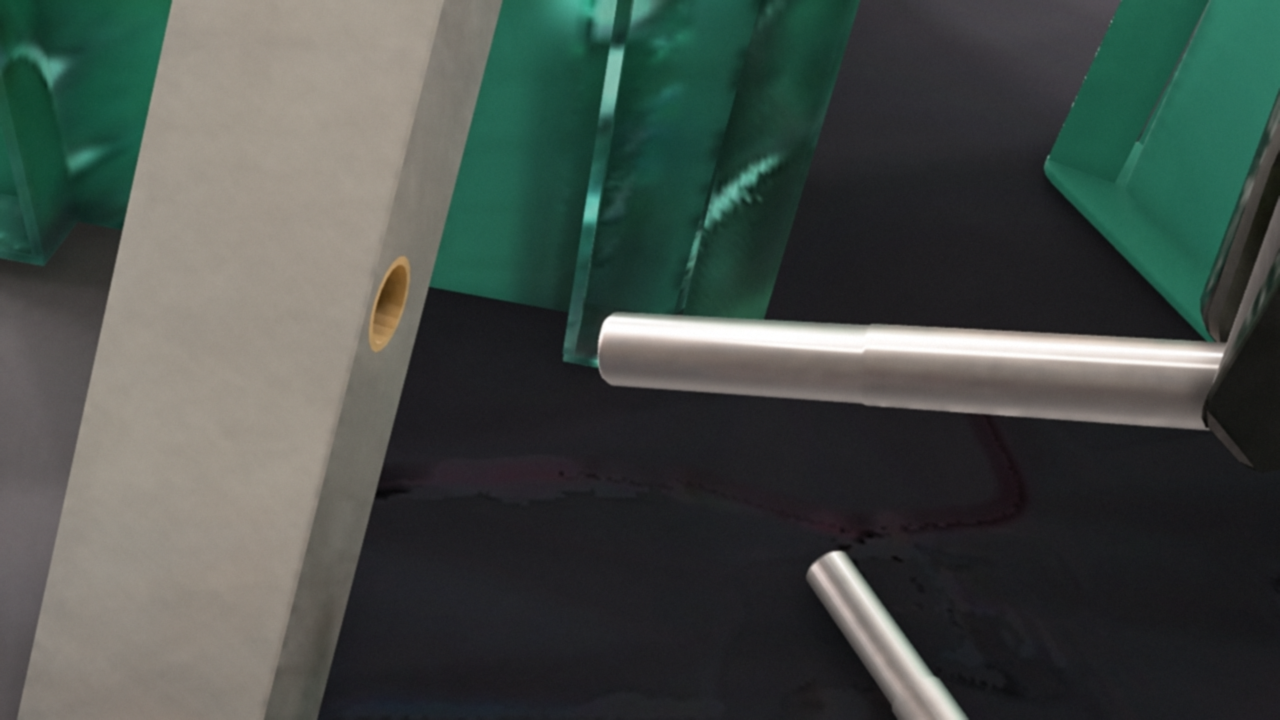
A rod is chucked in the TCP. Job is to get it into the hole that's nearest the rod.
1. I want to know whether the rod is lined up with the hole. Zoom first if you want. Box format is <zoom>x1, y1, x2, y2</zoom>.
<zoom>320, 0, 910, 590</zoom>
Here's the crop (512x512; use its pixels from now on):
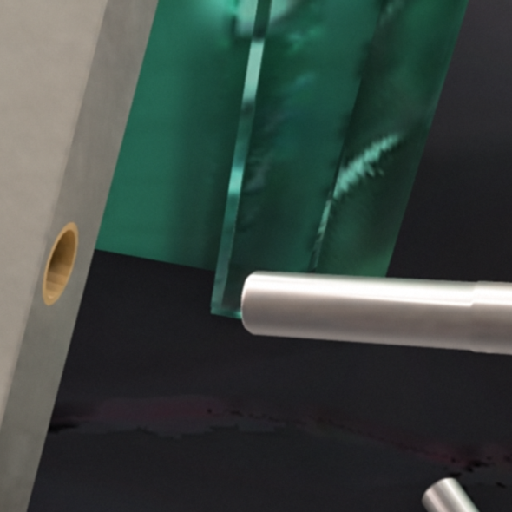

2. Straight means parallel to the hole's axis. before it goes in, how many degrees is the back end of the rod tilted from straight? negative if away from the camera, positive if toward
+13°

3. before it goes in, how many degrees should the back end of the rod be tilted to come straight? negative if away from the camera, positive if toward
-13°

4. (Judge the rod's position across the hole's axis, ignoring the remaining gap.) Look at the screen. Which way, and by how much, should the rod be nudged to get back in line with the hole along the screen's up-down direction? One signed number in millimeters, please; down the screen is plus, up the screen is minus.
+2.9 mm

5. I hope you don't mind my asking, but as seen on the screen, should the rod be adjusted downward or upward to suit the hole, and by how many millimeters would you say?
Downward, 2.9 mm

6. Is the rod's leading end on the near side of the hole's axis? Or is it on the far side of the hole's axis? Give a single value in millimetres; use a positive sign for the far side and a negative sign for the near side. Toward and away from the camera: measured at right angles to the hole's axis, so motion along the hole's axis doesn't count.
-0.5

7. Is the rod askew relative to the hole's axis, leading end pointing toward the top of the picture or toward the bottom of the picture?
down

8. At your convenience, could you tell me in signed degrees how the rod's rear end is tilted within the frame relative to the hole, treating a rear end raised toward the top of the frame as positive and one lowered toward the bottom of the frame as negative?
+12°
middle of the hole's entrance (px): (60, 263)
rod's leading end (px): (249, 302)
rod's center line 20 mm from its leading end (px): (374, 310)
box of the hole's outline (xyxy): [45, 229, 75, 298]
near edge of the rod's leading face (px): (239, 300)
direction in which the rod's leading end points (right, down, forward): [-0.95, -0.06, 0.29]
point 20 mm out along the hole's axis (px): (179, 300)
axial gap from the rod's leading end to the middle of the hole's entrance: 30.9 mm
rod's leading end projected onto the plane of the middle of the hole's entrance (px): (65, 246)
